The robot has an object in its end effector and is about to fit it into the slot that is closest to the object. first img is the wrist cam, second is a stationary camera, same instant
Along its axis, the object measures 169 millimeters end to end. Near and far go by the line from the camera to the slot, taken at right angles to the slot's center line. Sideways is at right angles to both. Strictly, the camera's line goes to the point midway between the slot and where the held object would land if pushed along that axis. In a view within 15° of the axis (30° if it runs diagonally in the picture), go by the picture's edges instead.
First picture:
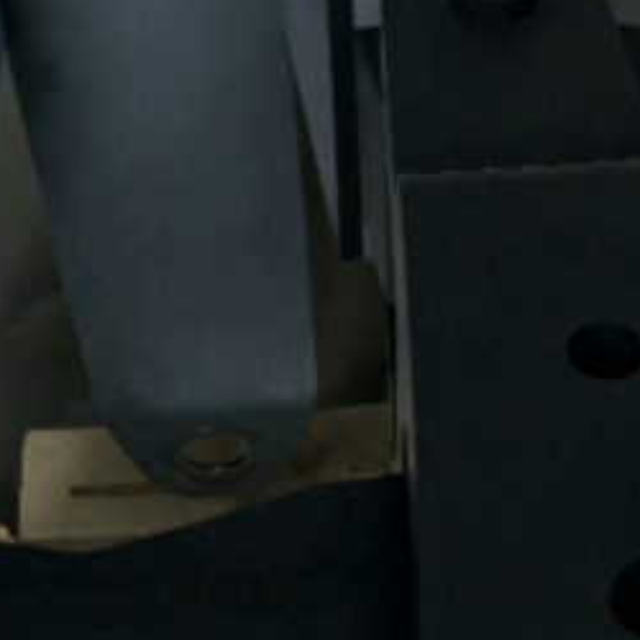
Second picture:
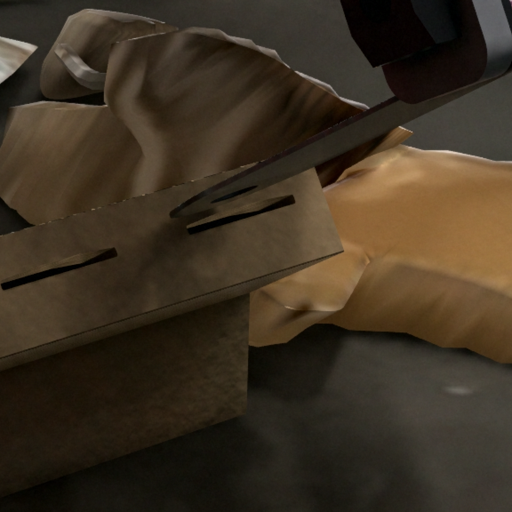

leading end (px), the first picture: (223, 495)
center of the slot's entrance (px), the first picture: (154, 488)
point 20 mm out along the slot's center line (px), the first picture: (141, 396)
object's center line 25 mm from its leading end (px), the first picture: (204, 379)
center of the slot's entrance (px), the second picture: (241, 212)
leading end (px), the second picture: (195, 210)
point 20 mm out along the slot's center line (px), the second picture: (306, 181)
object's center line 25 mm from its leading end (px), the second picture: (283, 167)
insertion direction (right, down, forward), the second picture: [-0.49, 0.24, 0.84]
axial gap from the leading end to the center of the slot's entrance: 1 mm
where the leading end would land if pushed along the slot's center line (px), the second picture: (193, 211)
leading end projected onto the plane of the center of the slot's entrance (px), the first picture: (224, 498)

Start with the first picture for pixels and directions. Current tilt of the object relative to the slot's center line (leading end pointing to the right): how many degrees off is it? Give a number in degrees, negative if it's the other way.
3

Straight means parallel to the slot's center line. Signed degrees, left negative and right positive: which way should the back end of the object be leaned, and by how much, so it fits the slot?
+3°

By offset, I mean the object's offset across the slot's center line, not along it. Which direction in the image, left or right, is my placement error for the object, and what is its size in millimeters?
Right, 9 mm

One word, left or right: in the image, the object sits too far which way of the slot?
right

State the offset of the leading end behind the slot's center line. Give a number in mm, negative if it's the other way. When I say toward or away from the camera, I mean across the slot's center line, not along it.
-3

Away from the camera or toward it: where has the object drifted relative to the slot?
Toward it

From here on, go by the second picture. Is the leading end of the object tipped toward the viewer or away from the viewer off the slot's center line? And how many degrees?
3° toward

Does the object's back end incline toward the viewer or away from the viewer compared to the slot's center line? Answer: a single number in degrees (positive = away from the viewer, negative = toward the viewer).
3

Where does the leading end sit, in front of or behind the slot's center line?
in front

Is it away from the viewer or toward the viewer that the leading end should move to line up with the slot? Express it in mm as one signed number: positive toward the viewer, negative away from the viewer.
-9
